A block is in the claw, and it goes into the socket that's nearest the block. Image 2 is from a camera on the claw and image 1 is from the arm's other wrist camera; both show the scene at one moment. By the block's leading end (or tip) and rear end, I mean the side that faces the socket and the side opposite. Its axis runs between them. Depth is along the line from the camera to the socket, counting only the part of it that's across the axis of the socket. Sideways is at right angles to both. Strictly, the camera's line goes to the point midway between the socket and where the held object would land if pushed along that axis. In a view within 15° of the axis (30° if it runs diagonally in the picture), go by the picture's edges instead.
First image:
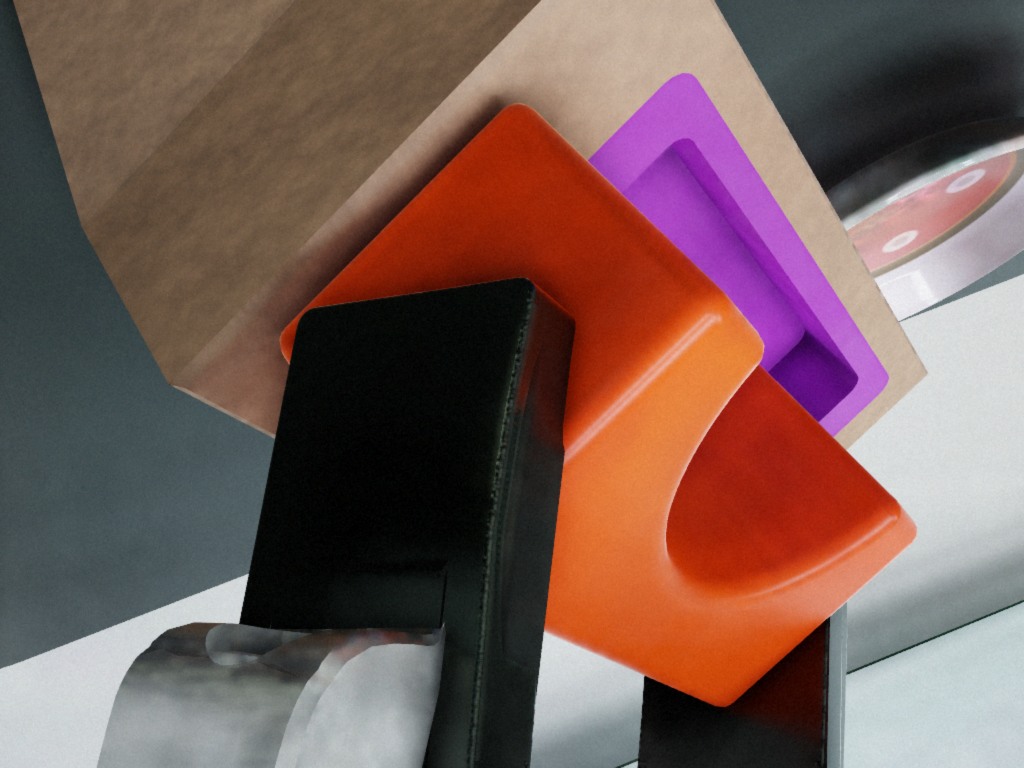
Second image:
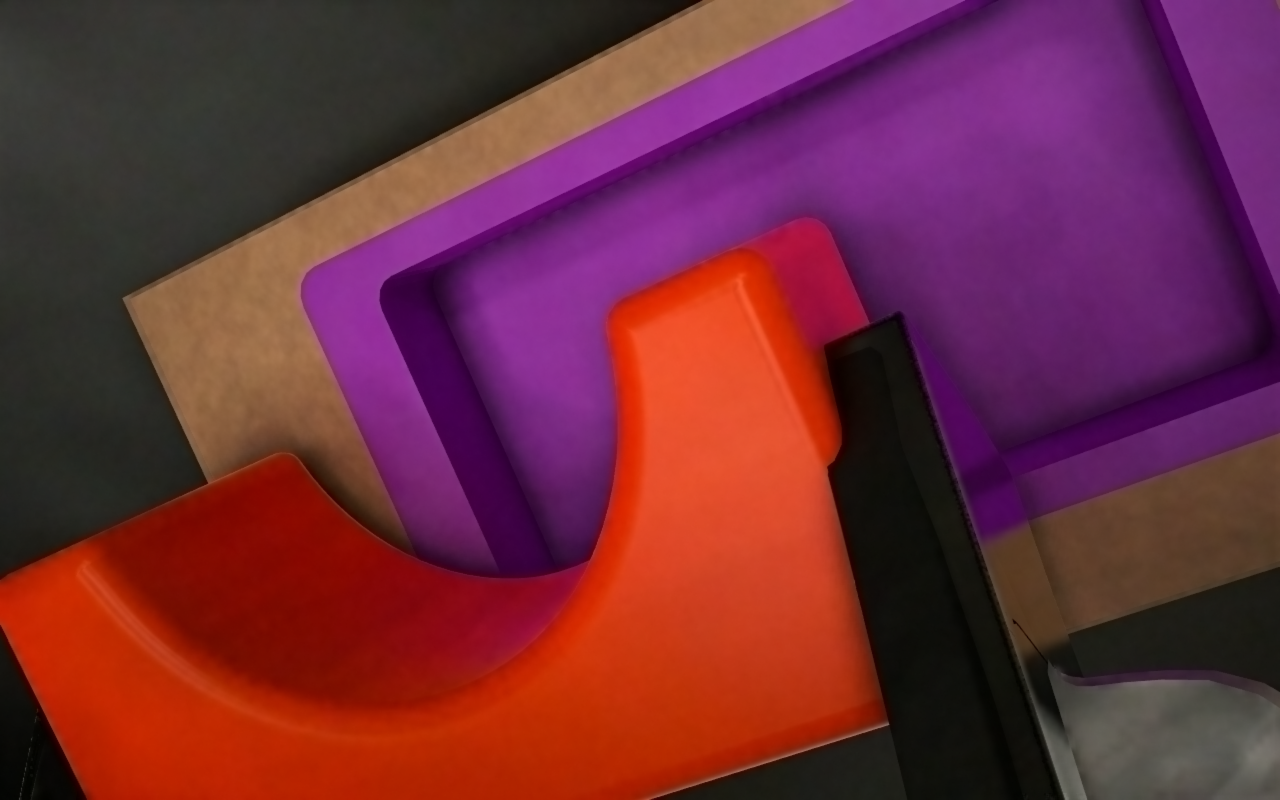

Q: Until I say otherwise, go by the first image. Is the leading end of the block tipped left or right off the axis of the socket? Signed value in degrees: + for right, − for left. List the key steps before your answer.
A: Leading end at [554, 353]
20 mm back along its center line: [666, 484]
If it were straight, that would be at [668, 483]
The difference has a component of 3.1 px left
At about 10.72 px/mm, that's 3.1 / 10.72 = 0.3 mm
Its rear end leans asin(0.3 / 20) = 1° that way, so its leading end points right
So: 1
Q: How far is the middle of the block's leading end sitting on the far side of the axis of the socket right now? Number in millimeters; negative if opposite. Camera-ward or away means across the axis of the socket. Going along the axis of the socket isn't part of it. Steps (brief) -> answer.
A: Leading end at [554, 353], socket at [682, 381]
Gap along the axis ≈ 2.0 mm
Pushed straight in, it lands at [544, 342]
Its miss has a component of 122.2 px towards the camera
Scale that way ≈ 5.03 px/mm
Offset = 122.2 / 5.03 = 24.3 mm
So: -24.3
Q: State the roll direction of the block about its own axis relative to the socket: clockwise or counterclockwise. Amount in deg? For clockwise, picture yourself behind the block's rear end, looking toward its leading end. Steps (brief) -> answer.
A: Across its leading end, its midline runs from [453, 451] to [658, 253]
Matched to the socket, that would run from [453, 450] to [658, 254]
So it's rolled about 0°
So: 0°
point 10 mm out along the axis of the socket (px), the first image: [734, 435]
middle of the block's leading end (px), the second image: [562, 517]
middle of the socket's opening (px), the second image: [800, 324]
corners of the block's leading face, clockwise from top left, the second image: [207, 484], [822, 208], [973, 555], [346, 773]
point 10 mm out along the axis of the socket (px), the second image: [779, 342]
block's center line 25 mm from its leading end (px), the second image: [443, 621]
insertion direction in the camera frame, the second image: [0.26, -0.18, 0.95]
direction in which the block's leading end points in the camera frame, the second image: [0.26, -0.20, 0.95]
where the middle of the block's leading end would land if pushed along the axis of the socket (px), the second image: [569, 511]
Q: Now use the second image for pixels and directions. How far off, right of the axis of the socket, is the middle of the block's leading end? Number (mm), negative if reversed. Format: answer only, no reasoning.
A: -19.5
